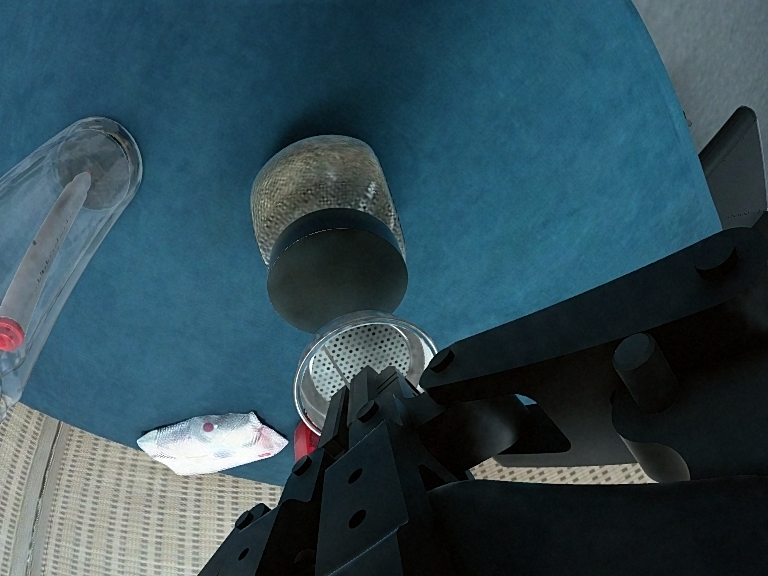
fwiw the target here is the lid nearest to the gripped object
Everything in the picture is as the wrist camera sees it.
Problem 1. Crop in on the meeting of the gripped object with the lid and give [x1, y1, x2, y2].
[180, 180, 480, 480]
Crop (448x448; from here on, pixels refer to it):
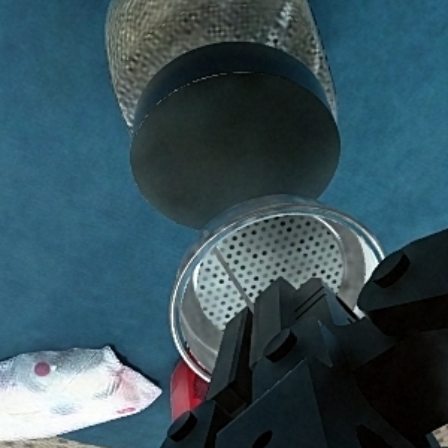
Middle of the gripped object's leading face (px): (271, 280)
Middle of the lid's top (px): (236, 162)
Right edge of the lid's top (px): (341, 147)
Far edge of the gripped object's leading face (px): (286, 349)
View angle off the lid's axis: 40.9°
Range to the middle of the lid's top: 17.2 cm
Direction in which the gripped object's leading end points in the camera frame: [-0.28, -0.31, 0.91]
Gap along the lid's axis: 46.3 mm
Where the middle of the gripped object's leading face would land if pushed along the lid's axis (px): (250, 156)

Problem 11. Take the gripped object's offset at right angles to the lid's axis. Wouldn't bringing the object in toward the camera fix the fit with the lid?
No

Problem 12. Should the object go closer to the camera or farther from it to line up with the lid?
Farther

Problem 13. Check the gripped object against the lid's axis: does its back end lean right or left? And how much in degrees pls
Right, 7.8°

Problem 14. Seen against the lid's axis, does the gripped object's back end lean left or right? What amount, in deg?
Right, 7.8°

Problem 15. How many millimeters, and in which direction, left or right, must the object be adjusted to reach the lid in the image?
4.4 mm, left

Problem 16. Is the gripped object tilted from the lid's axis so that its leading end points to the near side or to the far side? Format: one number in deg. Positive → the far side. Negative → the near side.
21.1

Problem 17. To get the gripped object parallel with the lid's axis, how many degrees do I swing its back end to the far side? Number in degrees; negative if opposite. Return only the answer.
21.1
